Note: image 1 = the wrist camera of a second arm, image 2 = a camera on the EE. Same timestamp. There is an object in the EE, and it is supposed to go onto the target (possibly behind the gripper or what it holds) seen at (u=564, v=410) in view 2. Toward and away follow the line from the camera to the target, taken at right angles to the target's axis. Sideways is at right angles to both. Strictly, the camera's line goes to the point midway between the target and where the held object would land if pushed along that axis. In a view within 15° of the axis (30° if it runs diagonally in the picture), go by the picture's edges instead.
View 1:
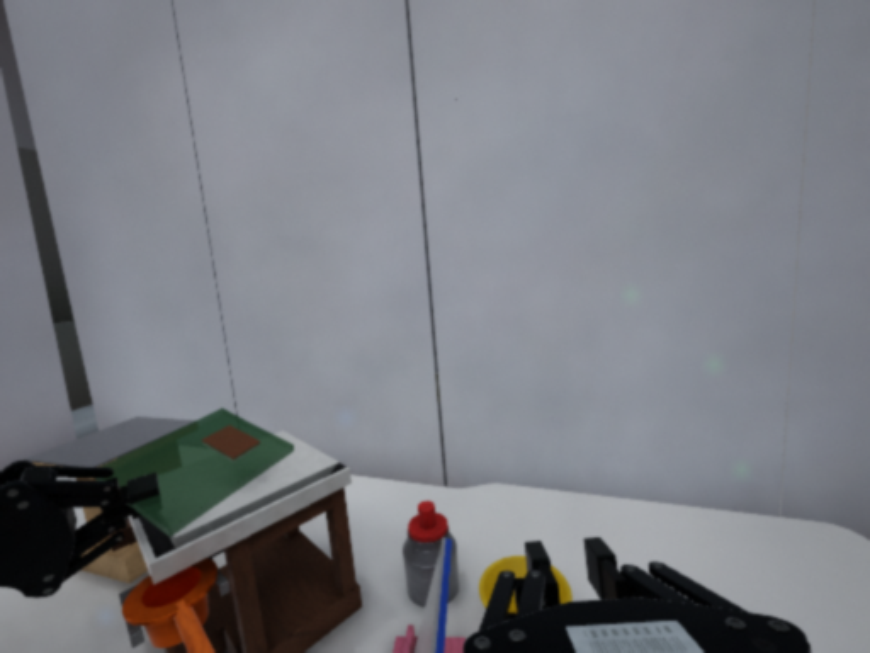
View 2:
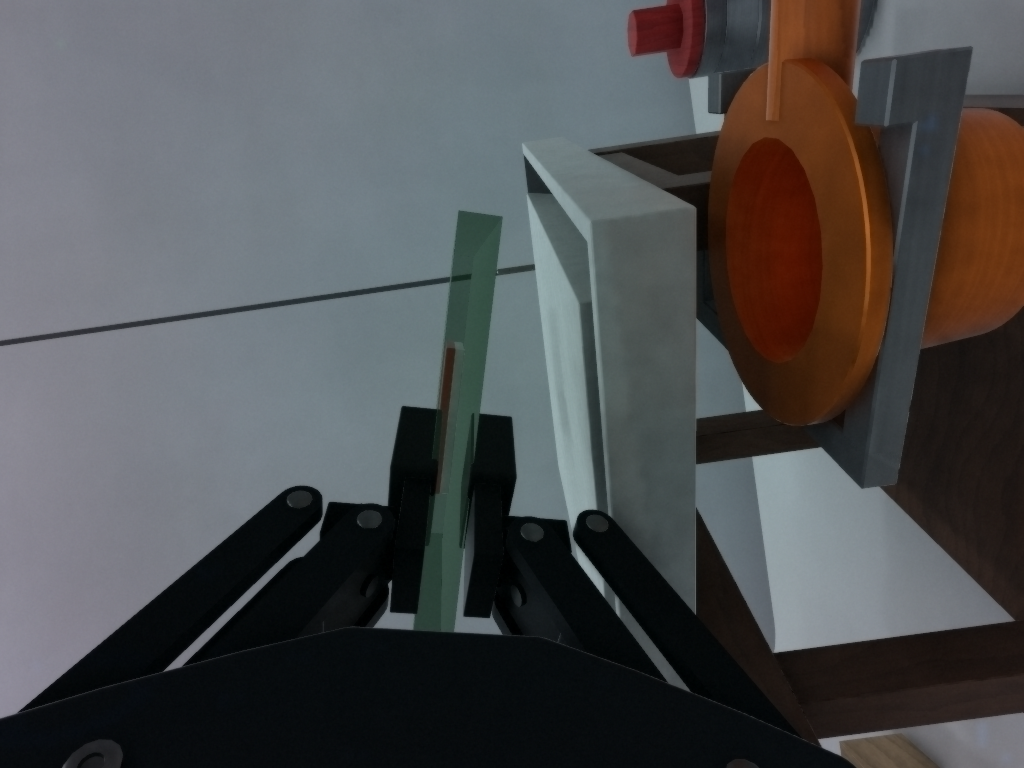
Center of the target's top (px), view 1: (235, 478)
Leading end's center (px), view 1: (201, 463)
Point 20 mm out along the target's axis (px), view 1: (231, 456)
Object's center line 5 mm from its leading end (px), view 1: (201, 458)
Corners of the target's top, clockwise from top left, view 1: (119, 488), (283, 430), (350, 467), (148, 564)
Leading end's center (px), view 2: (461, 435)
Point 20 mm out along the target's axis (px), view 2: (496, 419)
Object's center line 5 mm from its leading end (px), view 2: (441, 433)
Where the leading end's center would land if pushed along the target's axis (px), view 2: (573, 420)
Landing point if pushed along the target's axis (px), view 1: (207, 495)

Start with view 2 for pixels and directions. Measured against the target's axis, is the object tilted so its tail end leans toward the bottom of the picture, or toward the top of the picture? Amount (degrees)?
Up, 13°

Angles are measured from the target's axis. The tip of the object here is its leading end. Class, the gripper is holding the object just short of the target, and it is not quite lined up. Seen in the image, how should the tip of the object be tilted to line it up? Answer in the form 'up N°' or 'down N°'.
up 13°

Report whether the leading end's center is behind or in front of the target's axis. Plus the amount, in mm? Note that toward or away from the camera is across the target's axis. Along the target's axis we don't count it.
In front, 27 mm

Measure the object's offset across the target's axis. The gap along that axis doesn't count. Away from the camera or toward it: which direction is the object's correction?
Away from the camera.

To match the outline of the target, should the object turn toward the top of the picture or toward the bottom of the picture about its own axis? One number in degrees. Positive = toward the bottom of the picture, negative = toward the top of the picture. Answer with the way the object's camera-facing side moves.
17

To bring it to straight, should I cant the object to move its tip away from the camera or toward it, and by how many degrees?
Tip toward the camera, 9°

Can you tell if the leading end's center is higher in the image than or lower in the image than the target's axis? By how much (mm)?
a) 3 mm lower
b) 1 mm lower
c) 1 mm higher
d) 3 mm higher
a

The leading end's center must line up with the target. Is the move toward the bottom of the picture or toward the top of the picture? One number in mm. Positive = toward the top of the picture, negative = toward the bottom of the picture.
3

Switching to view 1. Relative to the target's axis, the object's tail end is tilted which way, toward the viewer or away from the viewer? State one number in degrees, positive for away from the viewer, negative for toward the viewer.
-16
